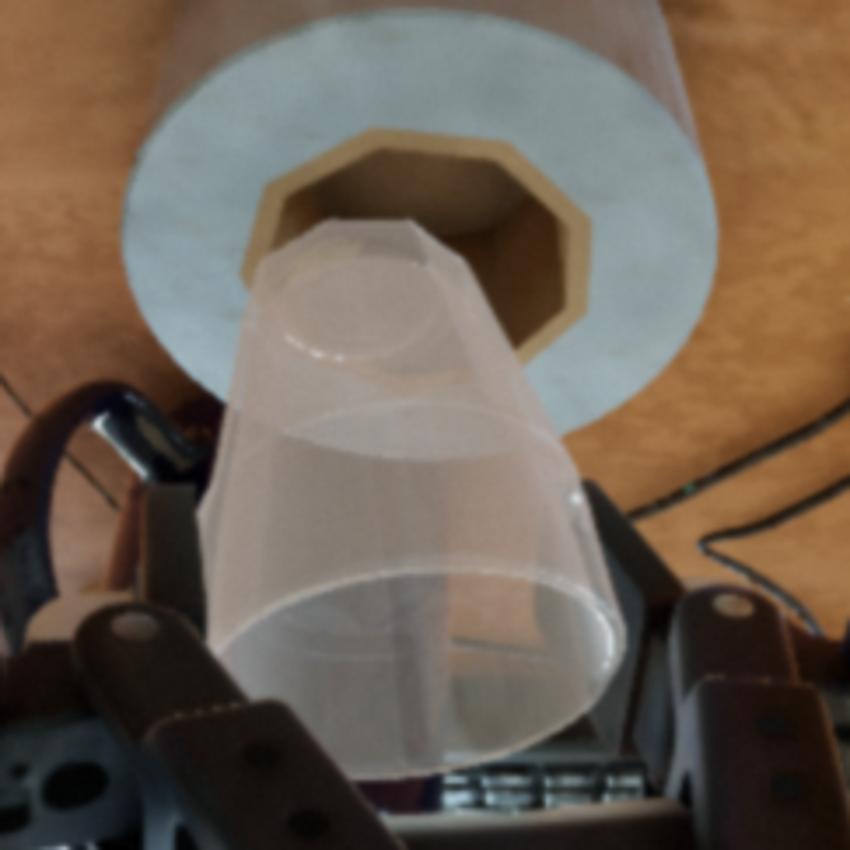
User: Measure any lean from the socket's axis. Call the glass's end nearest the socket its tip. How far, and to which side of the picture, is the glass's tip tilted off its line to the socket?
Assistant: 9.1° to the left
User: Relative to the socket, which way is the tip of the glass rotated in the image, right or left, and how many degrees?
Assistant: Left, 9.1 degrees
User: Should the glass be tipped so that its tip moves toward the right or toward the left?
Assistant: Its tip should move toward the right.
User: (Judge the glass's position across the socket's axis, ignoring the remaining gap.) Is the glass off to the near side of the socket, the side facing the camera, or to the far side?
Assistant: near
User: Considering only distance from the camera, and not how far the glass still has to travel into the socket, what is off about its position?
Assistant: It is too close to the camera
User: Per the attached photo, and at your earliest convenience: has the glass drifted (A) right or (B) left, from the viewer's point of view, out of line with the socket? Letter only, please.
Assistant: B
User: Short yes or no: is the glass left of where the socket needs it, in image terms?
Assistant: Yes
